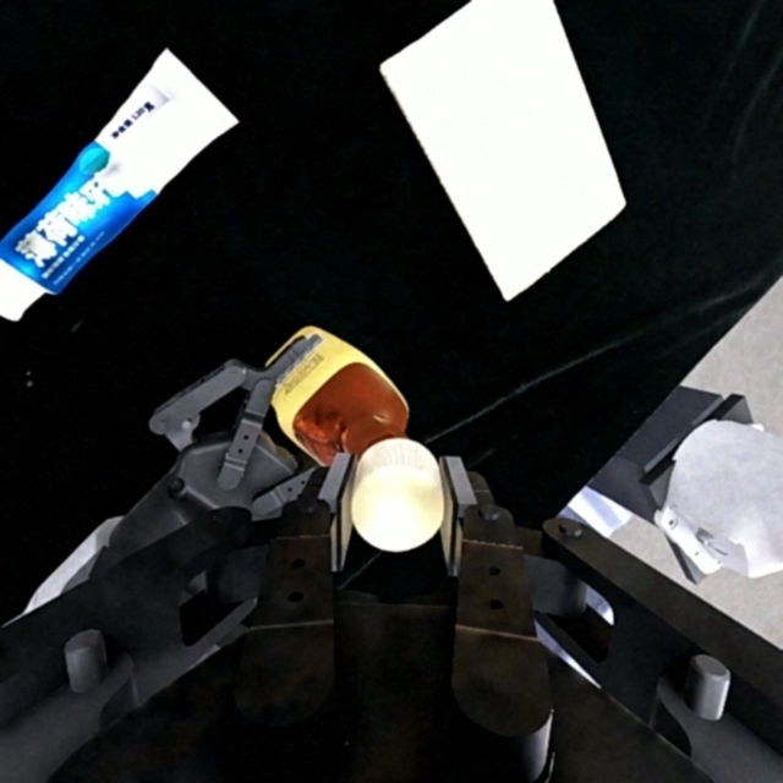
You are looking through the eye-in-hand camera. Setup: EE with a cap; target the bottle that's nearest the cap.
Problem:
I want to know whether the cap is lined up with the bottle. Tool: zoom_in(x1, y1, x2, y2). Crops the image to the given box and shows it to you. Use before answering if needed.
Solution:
zoom_in(320, 390, 490, 560)
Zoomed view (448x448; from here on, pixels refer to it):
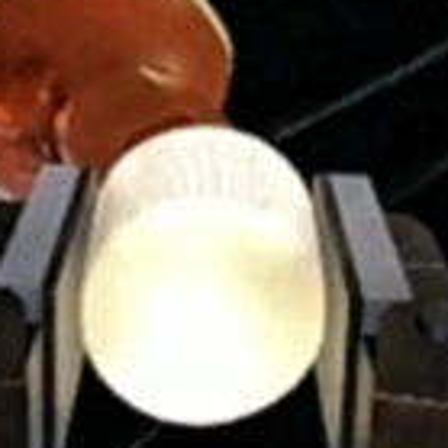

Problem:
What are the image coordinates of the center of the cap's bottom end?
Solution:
(205, 229)

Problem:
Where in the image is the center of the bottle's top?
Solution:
(175, 179)

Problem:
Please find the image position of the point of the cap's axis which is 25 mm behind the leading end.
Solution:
(203, 317)

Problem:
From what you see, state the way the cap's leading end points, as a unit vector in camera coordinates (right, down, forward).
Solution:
[0.03, -0.23, 0.97]

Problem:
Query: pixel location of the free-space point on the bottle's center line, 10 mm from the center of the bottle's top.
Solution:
(197, 204)

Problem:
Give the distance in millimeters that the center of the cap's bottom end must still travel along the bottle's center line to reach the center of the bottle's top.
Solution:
19 mm

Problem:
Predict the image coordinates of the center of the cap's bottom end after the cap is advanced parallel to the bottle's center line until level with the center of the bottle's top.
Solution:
(163, 180)

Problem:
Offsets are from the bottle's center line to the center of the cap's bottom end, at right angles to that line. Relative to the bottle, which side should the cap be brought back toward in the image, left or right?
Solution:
Right

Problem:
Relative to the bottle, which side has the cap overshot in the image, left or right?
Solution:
Left

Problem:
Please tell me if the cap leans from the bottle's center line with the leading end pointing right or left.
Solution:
right

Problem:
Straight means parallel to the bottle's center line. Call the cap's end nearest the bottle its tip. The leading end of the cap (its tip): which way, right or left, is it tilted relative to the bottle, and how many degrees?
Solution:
Right, 21°
